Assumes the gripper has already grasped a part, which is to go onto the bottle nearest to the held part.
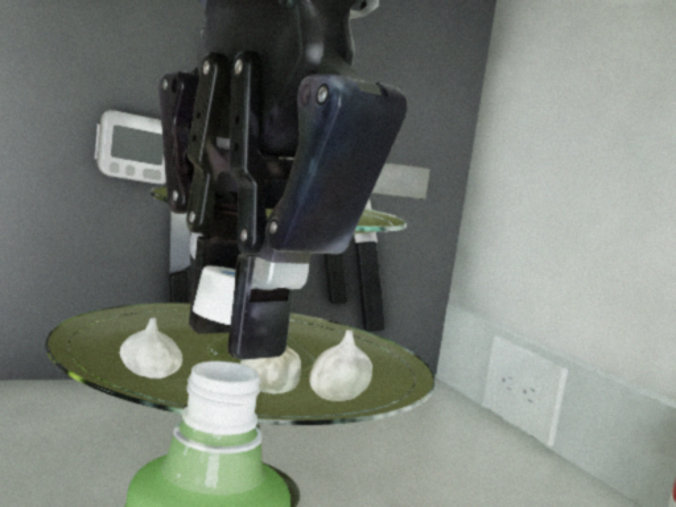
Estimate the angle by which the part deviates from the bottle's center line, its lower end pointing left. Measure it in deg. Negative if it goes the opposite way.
6
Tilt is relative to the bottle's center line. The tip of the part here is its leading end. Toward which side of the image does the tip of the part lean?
Left
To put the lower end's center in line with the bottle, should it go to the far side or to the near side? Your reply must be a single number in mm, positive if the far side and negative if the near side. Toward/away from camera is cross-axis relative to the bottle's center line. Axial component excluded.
0
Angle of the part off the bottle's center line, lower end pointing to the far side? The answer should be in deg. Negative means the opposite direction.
-4
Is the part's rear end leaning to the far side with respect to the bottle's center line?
yes
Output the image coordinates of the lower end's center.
[231, 318]
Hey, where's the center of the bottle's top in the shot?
[225, 371]
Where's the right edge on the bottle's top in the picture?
[259, 374]
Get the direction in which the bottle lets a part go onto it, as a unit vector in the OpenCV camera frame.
[-0.13, 0.98, 0.15]
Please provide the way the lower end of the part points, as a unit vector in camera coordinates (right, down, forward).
[-0.24, 0.97, 0.06]
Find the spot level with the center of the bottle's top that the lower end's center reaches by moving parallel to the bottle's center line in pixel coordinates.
[225, 371]
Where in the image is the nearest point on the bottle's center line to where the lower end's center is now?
[232, 318]
